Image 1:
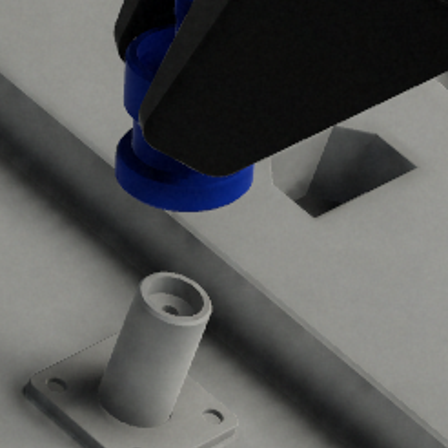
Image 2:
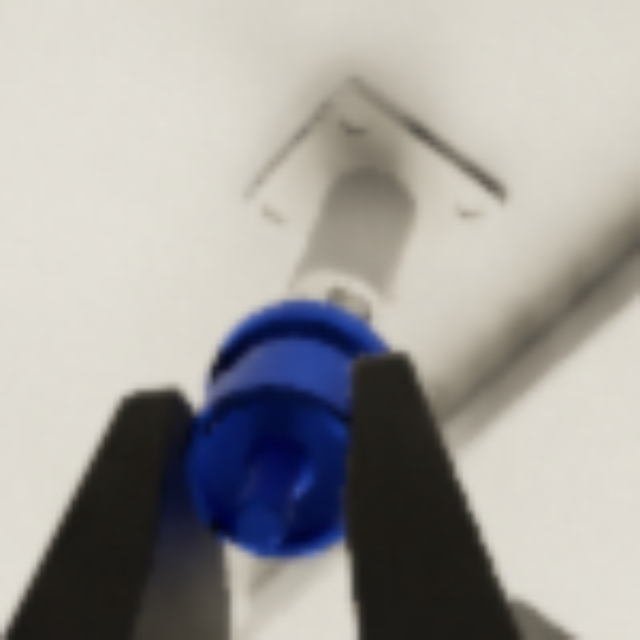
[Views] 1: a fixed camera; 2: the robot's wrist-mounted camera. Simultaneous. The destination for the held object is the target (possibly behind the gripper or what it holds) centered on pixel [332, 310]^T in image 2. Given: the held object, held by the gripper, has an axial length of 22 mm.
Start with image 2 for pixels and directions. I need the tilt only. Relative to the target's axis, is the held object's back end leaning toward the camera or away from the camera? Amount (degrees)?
Toward, 16°
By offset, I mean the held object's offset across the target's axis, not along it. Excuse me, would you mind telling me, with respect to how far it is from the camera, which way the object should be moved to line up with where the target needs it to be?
Farther from the camera
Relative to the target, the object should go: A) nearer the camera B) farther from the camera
B
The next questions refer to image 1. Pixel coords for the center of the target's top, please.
(175,296)
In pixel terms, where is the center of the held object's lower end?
(184,177)
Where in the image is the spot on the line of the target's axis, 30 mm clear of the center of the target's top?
(260,81)
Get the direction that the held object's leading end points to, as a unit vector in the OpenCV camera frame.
[-0.06, 0.85, 0.52]
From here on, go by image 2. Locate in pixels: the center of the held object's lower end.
(306,387)
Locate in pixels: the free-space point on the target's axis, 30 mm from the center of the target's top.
(238,561)
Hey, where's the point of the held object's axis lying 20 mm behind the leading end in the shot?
(263,510)
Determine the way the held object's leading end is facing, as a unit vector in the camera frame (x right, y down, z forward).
[0.18, -0.46, 0.87]
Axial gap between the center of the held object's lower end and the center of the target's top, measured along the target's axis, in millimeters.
14.4 mm
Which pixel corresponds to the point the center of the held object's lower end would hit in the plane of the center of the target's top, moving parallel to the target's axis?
(348,276)
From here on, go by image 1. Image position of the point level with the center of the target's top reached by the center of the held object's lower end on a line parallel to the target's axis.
(144,279)
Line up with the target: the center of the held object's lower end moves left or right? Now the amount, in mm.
Right, 3.7 mm
